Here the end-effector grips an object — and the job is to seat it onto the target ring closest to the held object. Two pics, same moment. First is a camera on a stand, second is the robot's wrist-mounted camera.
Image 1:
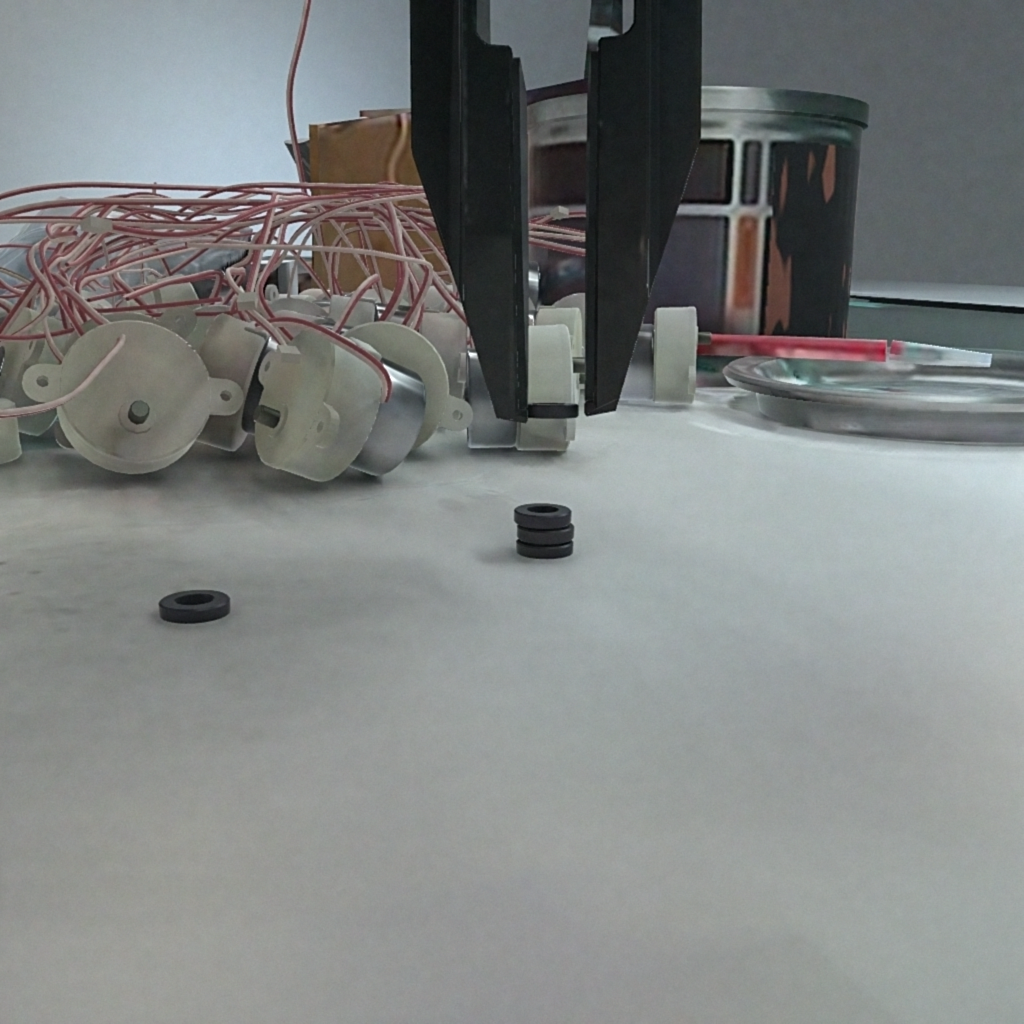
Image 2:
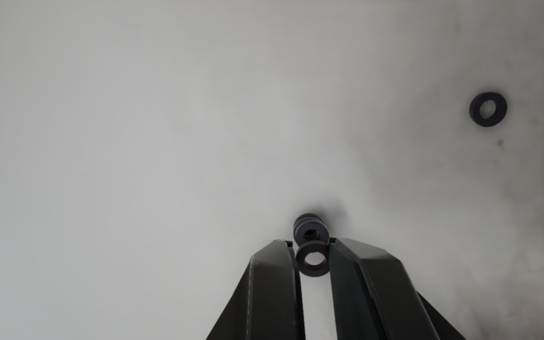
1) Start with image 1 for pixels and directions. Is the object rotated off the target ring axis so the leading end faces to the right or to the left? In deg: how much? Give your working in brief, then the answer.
Leading end at [548, 417]
10 mm back along its center line: [549, 353]
If it were straight, that would be at [549, 353]
The difference has a component of 0.3 px to the left
At about 6.38 px/mm, that's 0.3 / 6.38 = 0.0 mm
Its rear end leans asin(0.0 / 10) = 0° that way
Final answer: 0°
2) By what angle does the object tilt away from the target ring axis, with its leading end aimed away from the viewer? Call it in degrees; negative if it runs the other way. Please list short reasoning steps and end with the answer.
If it were straight, the object would be seen about 82° from end-on
It's seen about 87° from end-on
Its rear end leans 87 - 82 = 5° away from the viewer, so its leading end points toward the viewer
Final answer: -5
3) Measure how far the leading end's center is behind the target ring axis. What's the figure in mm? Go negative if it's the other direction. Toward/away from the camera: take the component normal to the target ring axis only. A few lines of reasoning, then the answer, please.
Image 1: leading end at [548, 417], target ring at [542, 509]
Image 2: leading end at [314, 256], target ring at [312, 238]
Let g be the gap along the axis, d the offset away from image 1's camera, and s the offset to the right in image 1
s ≈ 0.7 mm
In image 1 it looks 14.6 mm out along the axis: 0.97 g + 0.22 d = 14.6
In image 2 it looks 4.5 mm out along the axis: 0.43 g + 0.89 d - 0.16 s = 4.5
Solving: g = 15.6 mm, d = -2.3 mm
Final answer: -2.3
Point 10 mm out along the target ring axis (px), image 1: [543, 448]
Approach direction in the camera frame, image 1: [-0.01, 0.97, 0.23]
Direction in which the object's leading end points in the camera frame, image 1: [-0.01, 0.99, 0.13]
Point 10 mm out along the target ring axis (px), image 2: [315, 254]
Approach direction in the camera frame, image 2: [0.01, -0.29, 0.96]
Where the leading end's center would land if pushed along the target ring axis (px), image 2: [310, 230]
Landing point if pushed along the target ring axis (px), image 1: [547, 512]
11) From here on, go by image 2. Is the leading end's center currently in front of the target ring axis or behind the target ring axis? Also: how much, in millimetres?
In front, 2.5 mm
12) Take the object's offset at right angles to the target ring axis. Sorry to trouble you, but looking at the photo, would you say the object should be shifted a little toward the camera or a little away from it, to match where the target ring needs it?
away
